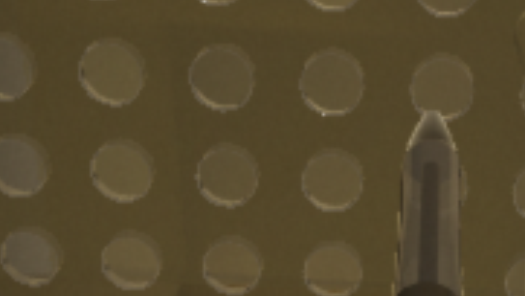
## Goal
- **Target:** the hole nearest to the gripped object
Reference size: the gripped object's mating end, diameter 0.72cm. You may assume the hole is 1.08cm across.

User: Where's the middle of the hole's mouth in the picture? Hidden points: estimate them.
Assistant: [442, 90]

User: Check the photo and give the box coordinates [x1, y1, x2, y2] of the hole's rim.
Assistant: [412, 61, 471, 119]

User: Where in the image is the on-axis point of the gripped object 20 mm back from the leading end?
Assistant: [430, 178]

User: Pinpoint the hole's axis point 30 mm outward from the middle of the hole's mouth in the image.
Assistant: [438, 151]

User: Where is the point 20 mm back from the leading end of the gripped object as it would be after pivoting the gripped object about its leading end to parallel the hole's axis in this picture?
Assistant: [429, 156]

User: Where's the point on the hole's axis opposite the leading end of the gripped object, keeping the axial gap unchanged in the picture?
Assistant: [441, 95]

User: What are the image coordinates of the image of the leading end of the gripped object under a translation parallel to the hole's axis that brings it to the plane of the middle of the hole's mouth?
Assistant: [433, 111]

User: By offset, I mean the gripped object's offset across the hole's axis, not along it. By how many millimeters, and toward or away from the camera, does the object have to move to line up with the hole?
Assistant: 4.1 mm toward the camera.

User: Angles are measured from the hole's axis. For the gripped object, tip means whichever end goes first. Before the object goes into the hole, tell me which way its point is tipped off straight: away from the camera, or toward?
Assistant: Toward

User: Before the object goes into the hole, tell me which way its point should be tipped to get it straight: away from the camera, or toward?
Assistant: Away
